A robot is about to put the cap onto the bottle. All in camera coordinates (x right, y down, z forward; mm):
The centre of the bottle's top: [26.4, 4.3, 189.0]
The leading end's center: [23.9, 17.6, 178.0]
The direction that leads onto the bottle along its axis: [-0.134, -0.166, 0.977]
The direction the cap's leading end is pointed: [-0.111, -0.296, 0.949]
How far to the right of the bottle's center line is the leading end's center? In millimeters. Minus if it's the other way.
-4.2
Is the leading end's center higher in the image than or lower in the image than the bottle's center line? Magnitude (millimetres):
11.3 mm lower
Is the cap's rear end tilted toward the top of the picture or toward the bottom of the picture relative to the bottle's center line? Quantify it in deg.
8 degrees down
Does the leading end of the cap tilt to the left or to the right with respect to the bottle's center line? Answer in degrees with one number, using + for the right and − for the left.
+1
